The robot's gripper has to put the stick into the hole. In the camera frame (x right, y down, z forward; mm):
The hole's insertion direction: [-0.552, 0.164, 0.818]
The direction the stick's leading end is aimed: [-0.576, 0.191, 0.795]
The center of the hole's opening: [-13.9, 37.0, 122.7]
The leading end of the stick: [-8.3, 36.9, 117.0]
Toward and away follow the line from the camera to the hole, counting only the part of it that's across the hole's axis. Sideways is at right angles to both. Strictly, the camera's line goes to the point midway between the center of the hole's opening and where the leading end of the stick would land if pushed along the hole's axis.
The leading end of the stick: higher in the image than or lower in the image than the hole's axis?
lower
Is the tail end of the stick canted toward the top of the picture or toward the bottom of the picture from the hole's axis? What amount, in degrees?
up, 2.1 degrees
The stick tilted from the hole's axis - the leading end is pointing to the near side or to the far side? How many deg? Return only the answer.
near side, 1.3 degrees
